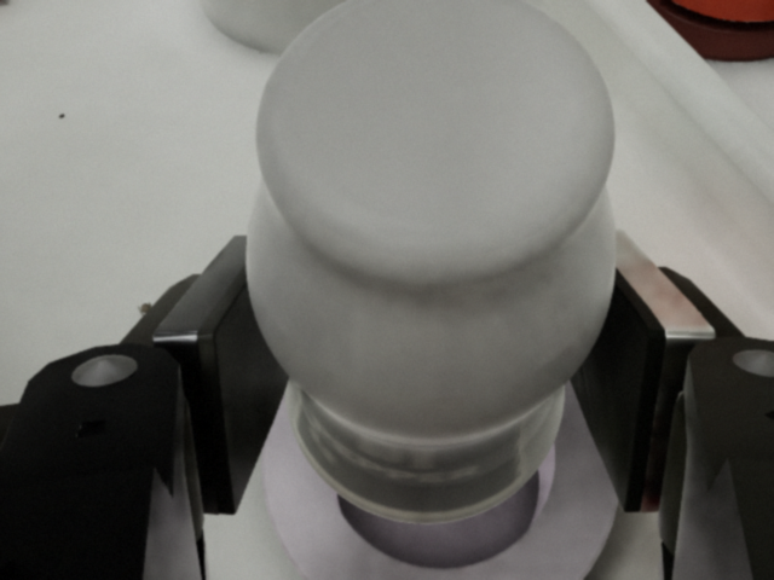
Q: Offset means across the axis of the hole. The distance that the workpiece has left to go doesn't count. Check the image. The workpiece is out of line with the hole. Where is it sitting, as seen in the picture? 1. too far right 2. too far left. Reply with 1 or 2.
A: 2
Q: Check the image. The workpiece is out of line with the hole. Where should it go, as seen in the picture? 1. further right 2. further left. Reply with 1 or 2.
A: 1
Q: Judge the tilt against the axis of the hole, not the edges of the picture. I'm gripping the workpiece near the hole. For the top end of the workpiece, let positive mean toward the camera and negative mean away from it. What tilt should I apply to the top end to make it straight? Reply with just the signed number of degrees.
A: -4
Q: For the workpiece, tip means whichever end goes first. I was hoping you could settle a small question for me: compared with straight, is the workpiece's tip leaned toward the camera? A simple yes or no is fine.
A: No
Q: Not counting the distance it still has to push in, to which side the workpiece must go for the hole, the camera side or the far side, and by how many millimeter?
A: To the camera side, 1.9 mm.
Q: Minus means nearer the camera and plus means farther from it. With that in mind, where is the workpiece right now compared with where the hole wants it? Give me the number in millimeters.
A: +1.9 mm
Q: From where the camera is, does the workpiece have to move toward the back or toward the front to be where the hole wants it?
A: front
